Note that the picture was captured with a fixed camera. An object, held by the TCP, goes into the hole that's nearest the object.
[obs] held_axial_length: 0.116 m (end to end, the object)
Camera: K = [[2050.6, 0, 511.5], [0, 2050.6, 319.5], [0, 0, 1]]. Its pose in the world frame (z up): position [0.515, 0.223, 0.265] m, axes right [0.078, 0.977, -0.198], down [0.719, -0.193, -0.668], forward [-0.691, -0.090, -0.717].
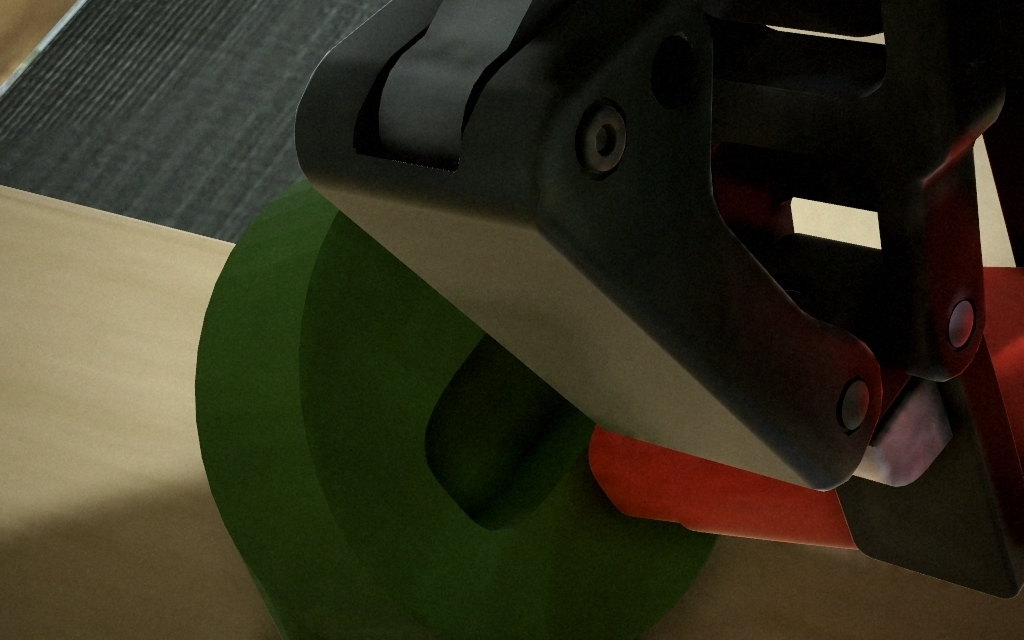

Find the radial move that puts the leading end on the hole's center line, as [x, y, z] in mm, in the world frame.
[5.7, -15.1, 13.7]
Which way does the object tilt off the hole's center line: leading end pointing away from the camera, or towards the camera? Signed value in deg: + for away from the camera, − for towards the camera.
-1
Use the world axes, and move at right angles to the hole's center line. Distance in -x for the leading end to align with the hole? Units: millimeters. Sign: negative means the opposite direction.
-5.7
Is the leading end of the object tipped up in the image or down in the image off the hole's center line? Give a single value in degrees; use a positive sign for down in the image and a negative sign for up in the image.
-9
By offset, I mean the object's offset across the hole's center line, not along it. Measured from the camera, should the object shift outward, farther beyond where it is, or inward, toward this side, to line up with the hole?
Inward
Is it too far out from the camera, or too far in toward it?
Too far out from the camera, 20.7 mm.
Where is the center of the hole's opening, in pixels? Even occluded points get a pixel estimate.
(541, 383)
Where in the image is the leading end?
(679, 391)
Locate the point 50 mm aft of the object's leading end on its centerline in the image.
(956, 408)
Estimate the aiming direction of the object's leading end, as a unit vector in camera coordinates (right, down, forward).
[-0.63, -0.01, 0.78]
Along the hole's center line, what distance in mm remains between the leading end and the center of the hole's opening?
5.1 mm
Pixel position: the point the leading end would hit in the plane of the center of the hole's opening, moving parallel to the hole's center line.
(656, 395)
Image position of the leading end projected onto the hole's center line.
(563, 379)
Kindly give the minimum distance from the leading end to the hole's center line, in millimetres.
21.2 mm
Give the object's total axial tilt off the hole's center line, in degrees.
9 degrees
